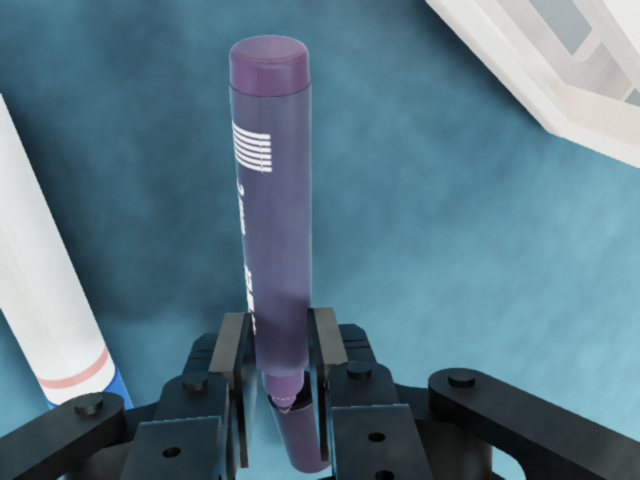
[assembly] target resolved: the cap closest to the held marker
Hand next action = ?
Swing the held marker's tail end 9.5° to the left and 6.9° away from the viewer, pivoting on its leading end. Shift the held marker 4.9 mm to the right and 8.3 mm away from the viewer. Then guide it straight in.
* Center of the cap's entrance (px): (294, 389)
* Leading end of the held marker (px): (284, 411)
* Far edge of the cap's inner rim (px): (289, 376)
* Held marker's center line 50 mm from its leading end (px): (279, 289)
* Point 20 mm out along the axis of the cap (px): (280, 343)
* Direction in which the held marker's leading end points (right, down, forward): [-0.01, 0.80, 0.60]
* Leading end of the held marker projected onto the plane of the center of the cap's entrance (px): (285, 413)
